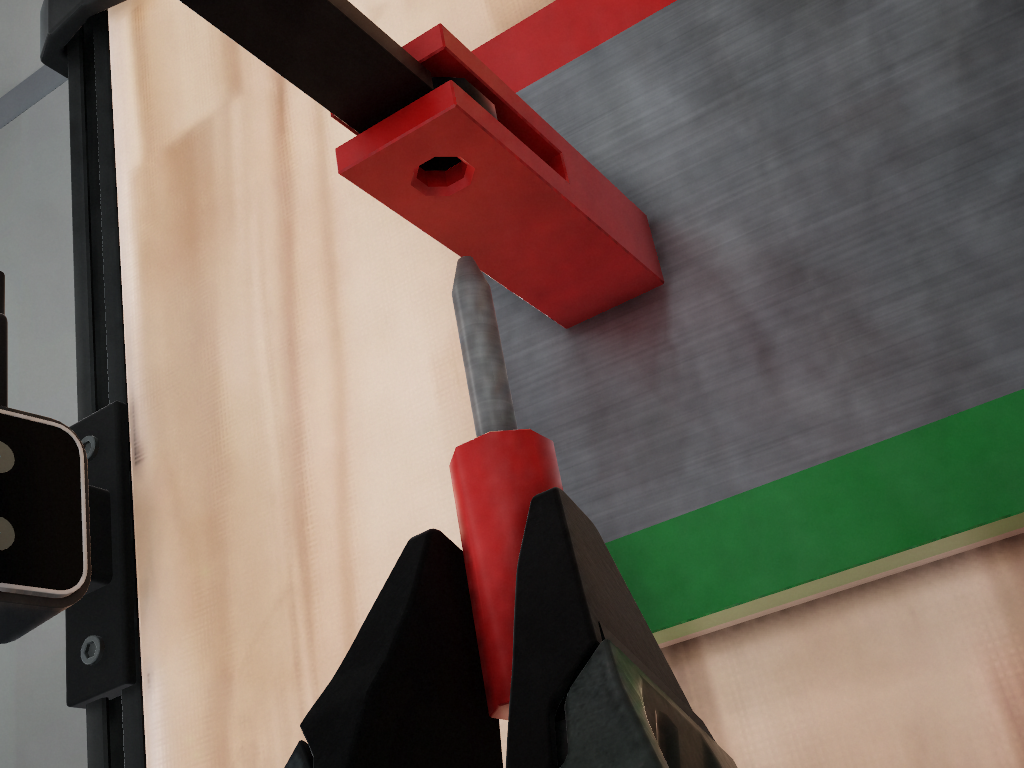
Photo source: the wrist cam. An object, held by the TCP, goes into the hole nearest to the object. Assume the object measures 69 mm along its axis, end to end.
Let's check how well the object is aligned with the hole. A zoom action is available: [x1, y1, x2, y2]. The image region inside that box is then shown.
[320, 120, 670, 470]
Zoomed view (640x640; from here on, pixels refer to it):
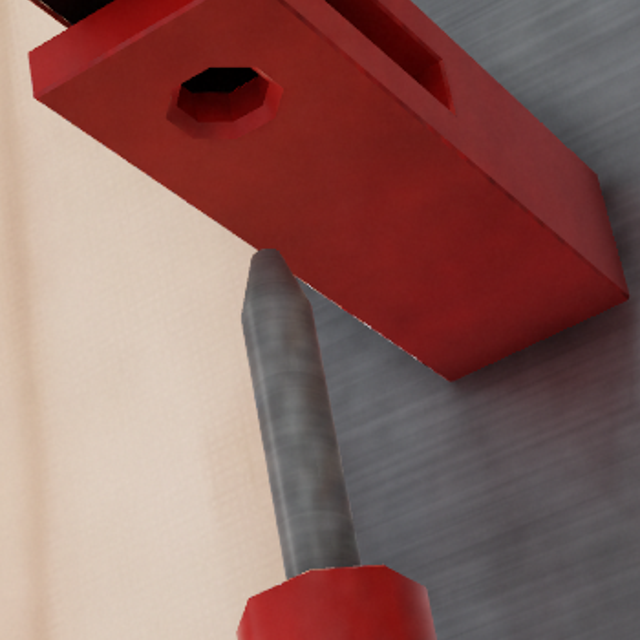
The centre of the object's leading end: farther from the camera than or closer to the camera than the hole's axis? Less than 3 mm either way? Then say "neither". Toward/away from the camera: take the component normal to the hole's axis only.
Farther
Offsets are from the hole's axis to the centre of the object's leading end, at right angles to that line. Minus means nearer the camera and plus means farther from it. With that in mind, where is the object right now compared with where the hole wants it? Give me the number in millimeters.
+6.2 mm
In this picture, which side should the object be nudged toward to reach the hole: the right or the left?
It should be nudged toward the left.
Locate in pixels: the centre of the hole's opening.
x=224, y=103
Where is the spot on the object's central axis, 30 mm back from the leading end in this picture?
x=323, y=571
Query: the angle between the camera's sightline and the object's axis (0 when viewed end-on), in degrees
56°
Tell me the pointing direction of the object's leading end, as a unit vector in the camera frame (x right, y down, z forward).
[-0.17, -0.87, 0.46]
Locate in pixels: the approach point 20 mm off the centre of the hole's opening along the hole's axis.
x=260, y=302
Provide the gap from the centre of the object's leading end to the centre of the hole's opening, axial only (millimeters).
11.6 mm
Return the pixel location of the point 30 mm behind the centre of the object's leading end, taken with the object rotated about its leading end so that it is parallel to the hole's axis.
x=323, y=573
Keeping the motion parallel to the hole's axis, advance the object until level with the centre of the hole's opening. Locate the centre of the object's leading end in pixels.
x=245, y=143
